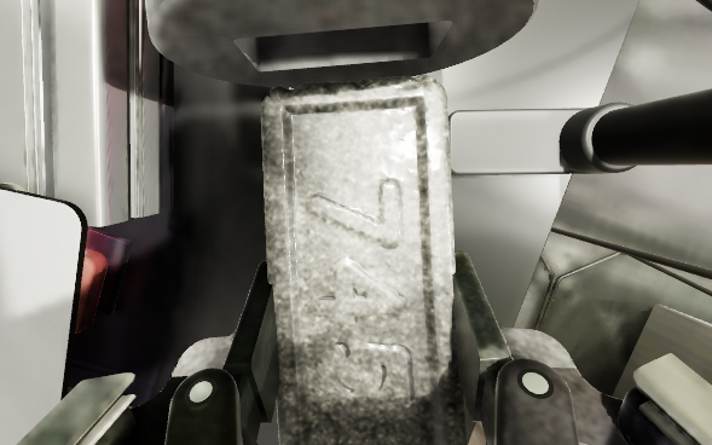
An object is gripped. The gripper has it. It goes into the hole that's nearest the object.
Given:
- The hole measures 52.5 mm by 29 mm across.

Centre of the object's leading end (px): [351, 90]
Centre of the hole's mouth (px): [342, 49]
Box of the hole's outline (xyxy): [227, 19, 456, 71]
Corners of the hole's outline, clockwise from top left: [227, 39], [456, 19], [430, 57], [259, 71]
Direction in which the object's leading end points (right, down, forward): [-0.06, -1.00, 0.02]
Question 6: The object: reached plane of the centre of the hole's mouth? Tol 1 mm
No
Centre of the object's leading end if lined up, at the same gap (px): [345, 82]
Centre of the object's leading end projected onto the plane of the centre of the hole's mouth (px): [349, 62]
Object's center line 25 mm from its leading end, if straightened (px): [357, 173]
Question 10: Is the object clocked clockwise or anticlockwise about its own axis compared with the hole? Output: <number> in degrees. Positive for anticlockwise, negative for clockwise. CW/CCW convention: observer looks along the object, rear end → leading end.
2.8
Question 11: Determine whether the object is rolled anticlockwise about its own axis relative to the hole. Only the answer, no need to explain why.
Yes
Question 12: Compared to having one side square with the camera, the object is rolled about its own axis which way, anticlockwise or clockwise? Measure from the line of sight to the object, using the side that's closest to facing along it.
Anticlockwise
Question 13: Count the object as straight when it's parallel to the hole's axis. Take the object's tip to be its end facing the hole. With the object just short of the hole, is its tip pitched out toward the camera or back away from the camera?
Back away from the camera
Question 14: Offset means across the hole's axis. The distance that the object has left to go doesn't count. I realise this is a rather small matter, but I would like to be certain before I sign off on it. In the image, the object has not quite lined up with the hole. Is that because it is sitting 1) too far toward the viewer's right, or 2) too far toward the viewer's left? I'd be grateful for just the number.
1
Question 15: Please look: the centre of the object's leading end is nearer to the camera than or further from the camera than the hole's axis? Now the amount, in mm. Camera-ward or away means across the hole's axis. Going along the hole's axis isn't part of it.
12.3 mm further
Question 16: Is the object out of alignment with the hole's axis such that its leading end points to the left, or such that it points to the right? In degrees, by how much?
0.6 degrees right
